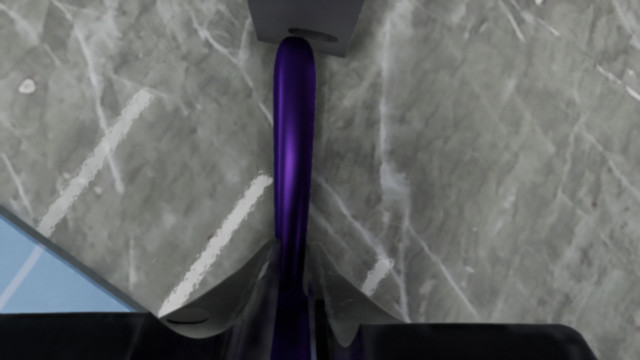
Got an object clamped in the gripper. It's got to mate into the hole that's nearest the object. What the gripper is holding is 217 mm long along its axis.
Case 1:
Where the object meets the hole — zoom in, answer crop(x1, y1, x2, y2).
crop(180, 0, 440, 260)
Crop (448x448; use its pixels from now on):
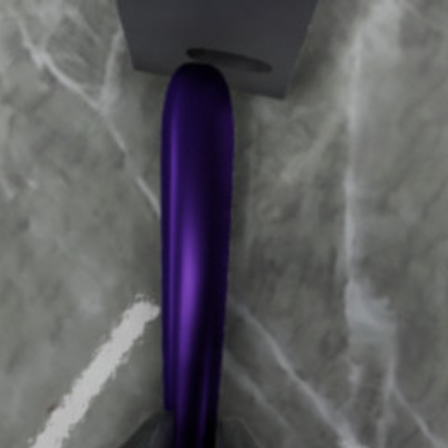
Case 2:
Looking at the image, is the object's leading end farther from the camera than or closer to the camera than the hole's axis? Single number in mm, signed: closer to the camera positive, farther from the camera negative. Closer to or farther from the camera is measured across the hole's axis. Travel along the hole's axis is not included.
11.6
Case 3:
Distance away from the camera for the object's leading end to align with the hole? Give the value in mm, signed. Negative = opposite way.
11.6
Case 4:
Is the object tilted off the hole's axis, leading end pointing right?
no
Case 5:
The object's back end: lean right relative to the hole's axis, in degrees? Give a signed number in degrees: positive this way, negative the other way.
9
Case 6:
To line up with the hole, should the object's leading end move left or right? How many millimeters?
right, 7.3 mm
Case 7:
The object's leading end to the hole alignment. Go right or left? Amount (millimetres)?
right, 7.3 mm
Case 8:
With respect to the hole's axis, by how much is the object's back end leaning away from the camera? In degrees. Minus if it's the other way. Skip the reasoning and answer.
0
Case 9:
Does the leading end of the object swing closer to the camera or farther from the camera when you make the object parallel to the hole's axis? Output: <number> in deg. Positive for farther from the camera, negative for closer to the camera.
0
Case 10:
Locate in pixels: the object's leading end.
(198, 64)
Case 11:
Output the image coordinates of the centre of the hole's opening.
(229, 60)
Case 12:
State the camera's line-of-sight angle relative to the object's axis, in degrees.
68°
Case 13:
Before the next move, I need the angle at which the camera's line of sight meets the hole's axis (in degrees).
67°
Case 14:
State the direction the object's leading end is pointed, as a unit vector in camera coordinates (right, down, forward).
[0.03, -1.00, 0.01]
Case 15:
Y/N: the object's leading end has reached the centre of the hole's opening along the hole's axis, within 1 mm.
no
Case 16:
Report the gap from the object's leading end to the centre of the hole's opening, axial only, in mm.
7.3 mm
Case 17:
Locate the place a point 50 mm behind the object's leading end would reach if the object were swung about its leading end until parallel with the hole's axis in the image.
(159, 270)
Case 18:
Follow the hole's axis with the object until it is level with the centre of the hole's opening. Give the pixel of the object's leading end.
(203, 34)
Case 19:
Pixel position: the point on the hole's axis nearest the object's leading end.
(223, 88)
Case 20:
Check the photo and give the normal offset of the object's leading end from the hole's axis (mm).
13.7 mm
